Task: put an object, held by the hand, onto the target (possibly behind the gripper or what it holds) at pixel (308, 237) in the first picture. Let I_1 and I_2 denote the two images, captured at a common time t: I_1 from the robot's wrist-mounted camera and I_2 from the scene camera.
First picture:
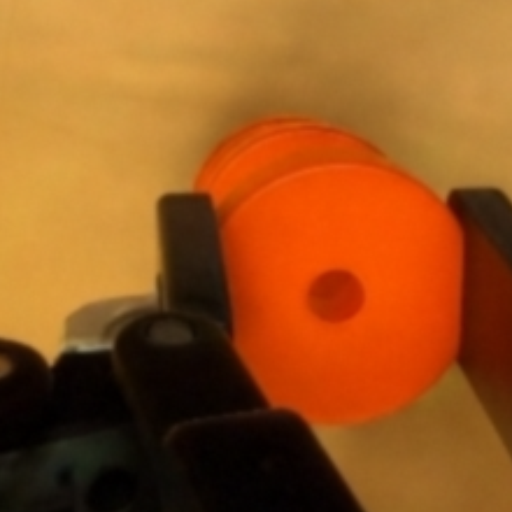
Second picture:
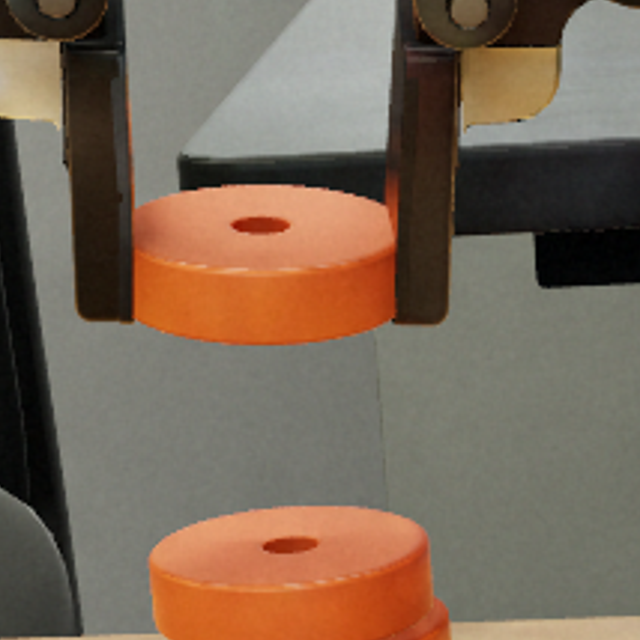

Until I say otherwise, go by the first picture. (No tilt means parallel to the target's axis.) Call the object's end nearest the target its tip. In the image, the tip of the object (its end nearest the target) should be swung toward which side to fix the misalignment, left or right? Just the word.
right
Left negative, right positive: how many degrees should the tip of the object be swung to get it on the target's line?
4°
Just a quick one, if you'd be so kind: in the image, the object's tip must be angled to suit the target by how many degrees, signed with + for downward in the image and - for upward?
+6°
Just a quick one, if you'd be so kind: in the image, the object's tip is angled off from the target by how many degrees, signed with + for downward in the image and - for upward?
-6°
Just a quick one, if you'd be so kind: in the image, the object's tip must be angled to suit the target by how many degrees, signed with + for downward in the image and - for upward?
+6°
